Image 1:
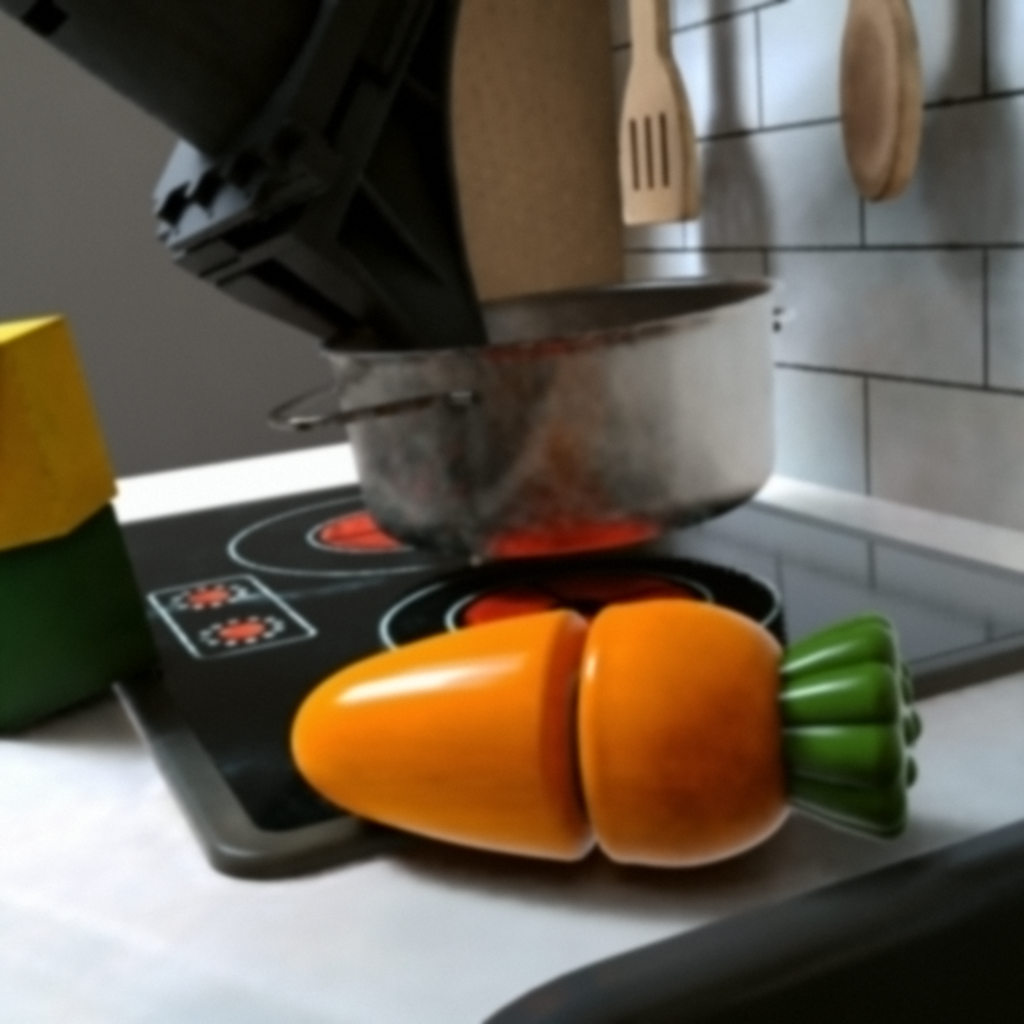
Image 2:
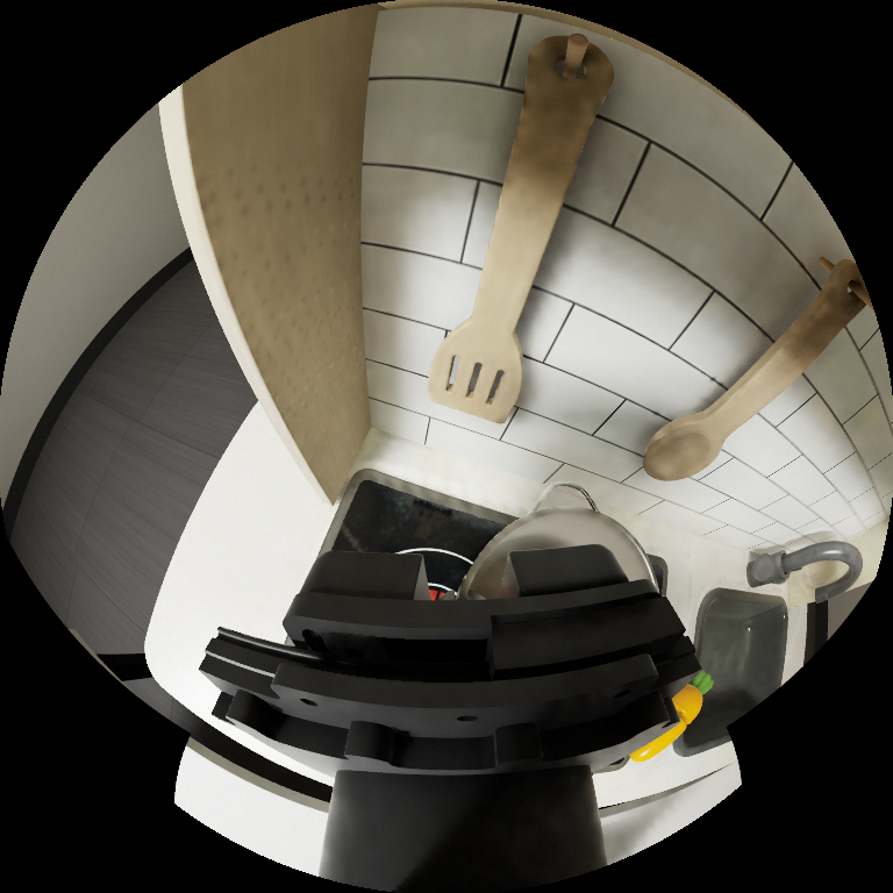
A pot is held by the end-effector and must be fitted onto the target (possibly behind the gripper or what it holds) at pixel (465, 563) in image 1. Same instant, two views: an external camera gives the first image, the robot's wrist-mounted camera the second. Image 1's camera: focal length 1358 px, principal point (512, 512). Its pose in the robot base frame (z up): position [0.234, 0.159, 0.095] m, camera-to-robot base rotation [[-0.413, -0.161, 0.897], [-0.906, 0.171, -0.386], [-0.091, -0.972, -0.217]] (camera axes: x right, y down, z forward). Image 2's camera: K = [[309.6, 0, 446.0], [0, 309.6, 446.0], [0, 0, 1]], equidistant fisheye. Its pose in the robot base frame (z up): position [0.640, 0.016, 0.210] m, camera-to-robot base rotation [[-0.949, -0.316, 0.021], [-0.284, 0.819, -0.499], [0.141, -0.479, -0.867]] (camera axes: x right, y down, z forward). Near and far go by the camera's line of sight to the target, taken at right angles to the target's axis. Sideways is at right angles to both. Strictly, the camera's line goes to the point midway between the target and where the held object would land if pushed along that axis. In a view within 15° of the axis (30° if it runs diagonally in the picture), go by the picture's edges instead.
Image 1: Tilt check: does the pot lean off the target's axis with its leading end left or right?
right
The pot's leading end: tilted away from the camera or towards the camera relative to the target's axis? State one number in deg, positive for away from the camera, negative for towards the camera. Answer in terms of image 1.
1
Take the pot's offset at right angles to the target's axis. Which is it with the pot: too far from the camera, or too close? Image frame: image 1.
Too far from the camera, 5.8 mm.
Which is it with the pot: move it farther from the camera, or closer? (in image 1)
Move it closer to the camera, 5.8 mm.
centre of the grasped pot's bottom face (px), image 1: (572, 504)
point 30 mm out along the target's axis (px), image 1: (454, 453)
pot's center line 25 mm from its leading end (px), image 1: (560, 413)
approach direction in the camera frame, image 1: [0.09, 0.97, 0.22]
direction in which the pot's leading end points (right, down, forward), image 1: [0.13, 0.96, 0.24]
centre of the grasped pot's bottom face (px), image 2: (534, 616)
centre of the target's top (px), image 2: (507, 655)
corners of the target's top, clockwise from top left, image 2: (362, 477), (664, 566), (622, 763), (274, 707)
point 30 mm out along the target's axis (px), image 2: (524, 661)
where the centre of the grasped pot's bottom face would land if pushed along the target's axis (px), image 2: (527, 615)
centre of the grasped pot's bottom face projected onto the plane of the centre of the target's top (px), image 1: (575, 548)
